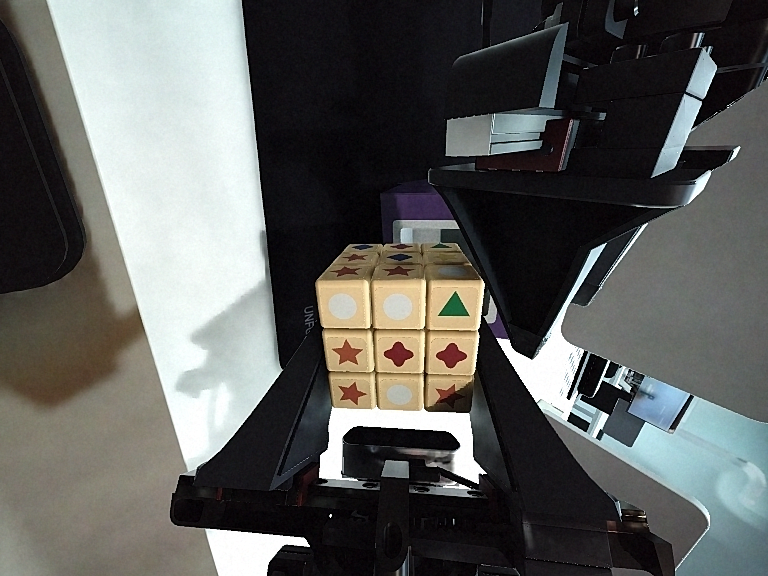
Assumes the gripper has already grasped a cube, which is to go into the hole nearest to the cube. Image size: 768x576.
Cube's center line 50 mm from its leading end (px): (398, 342)
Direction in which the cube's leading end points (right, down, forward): [0.09, -0.38, 0.92]
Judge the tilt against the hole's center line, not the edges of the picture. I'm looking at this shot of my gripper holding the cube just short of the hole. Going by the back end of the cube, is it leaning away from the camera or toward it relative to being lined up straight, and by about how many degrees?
Toward the camera, 8°
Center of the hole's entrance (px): (445, 273)
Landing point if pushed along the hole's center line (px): (416, 268)
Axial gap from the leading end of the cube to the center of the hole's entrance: 37.8 mm
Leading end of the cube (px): (402, 292)
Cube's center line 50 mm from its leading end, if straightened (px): (371, 347)
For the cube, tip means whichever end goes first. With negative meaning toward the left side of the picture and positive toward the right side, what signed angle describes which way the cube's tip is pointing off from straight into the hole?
-11°
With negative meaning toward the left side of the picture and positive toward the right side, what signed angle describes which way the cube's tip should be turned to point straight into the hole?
+11°
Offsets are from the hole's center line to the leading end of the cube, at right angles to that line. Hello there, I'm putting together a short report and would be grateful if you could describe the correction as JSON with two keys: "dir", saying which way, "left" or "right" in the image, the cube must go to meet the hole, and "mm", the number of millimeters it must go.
{"dir": "right", "mm": 18.9}
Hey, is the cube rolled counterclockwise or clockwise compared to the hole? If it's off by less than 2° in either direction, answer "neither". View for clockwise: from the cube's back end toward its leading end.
neither
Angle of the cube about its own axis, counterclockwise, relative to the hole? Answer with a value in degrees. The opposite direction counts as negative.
-1
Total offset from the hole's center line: 19.4 mm
